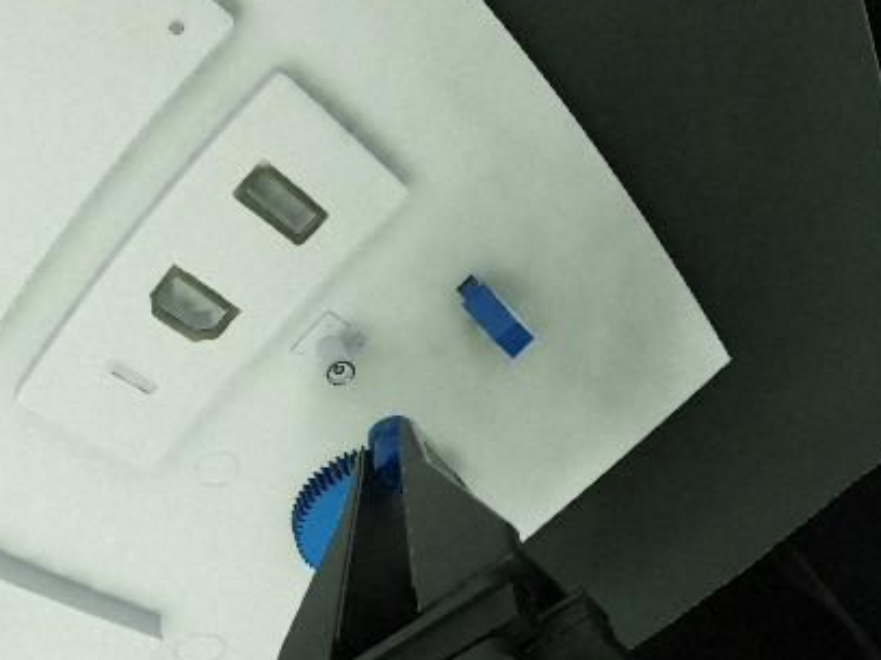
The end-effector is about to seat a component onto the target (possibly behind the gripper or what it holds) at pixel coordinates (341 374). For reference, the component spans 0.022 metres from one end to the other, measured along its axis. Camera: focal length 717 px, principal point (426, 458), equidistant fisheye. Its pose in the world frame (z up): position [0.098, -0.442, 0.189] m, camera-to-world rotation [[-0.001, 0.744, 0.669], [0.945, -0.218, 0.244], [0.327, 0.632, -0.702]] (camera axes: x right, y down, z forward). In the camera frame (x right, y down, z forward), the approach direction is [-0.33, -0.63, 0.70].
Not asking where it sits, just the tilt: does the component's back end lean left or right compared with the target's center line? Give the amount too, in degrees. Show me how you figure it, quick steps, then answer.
Leading end at (393, 435)
10 mm back along its center line: (399, 458)
If it were straight, that would be at (404, 458)
The difference has a component of 4.8 px left
At about 3.74 px/mm, that's 4.8 / 3.74 = 1.3 mm
Its back end leans asin(1.3 / 10) = 7° that way, so its leading end points right
So: 7° left

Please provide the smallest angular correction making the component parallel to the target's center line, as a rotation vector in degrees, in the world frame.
[-8, 0, 0]

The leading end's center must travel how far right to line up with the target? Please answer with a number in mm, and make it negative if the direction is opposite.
-6.1

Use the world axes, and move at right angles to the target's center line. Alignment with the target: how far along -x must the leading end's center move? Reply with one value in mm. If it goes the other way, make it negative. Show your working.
Move right ≈ -6.1 mm, along [-0.28, 0.96, 0.00]
Move farther from the camera ≈ -12.2 mm, along [0.96, 0.28, 0.00]
x: -6.1 × -0.28 + -12.2 × 0.96 = -10.0 mm
So: 10.0

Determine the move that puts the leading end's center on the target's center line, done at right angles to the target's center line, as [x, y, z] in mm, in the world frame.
[-10.0, -9.3, 0.0]

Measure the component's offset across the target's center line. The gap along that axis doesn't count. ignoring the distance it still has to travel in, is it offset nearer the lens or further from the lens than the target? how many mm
further from the lens, 12.2 mm

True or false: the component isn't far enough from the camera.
False
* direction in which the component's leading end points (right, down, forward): [-0.20, -0.65, 0.73]
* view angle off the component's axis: 41°
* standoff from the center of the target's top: 19.5 mm
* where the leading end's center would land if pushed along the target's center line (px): (373, 395)
